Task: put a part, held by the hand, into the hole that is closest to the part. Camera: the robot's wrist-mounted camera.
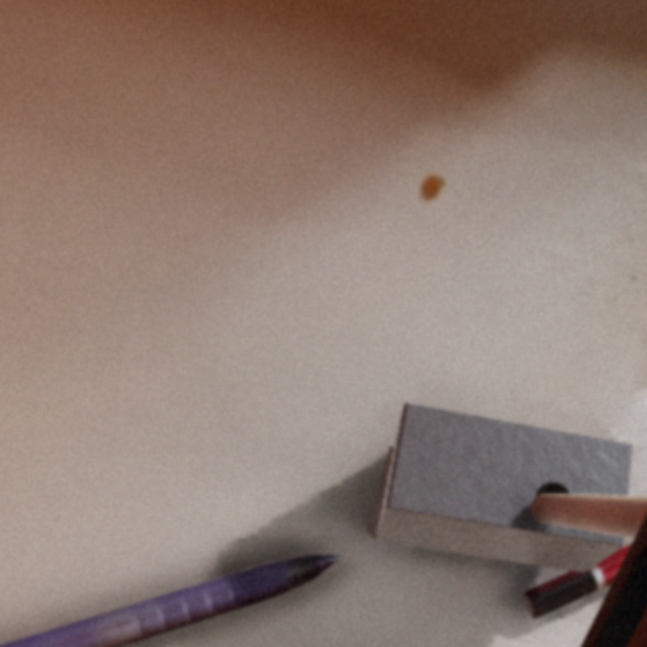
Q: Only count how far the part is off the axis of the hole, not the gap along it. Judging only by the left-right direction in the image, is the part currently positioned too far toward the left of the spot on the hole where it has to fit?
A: Yes
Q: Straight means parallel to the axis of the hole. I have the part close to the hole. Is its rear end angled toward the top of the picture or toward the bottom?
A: Bottom
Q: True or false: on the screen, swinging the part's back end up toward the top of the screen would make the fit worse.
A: False
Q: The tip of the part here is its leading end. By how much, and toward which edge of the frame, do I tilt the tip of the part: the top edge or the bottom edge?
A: 14.3° toward the bottom edge
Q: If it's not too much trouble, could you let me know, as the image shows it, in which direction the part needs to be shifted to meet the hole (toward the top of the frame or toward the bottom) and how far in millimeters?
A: Toward the top of the frame, 2.6 mm
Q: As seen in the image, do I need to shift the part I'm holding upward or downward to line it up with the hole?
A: upward
